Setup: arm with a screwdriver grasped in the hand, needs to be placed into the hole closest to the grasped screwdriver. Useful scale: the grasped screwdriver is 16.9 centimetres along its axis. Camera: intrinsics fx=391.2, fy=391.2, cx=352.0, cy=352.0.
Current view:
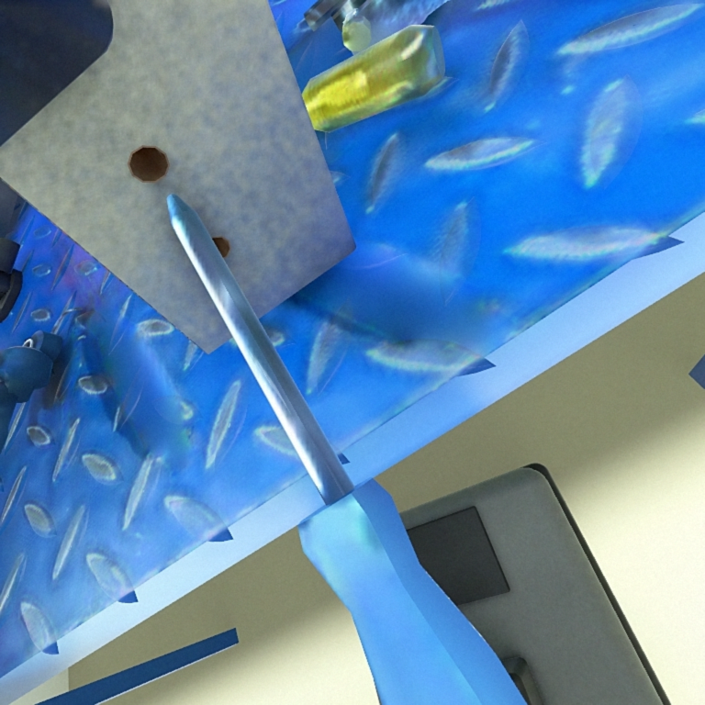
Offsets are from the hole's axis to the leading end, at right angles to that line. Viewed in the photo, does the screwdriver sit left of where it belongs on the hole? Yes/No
No
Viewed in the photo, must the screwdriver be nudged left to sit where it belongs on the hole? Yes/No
Yes
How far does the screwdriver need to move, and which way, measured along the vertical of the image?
7 mm toward the top
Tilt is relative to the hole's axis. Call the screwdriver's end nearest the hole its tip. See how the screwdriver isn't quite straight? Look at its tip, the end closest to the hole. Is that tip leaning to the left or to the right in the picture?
Left
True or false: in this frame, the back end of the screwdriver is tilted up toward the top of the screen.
False
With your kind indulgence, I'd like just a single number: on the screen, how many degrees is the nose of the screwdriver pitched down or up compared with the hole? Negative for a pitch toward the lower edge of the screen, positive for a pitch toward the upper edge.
+22°
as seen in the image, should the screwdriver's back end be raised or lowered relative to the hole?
it should be raised.
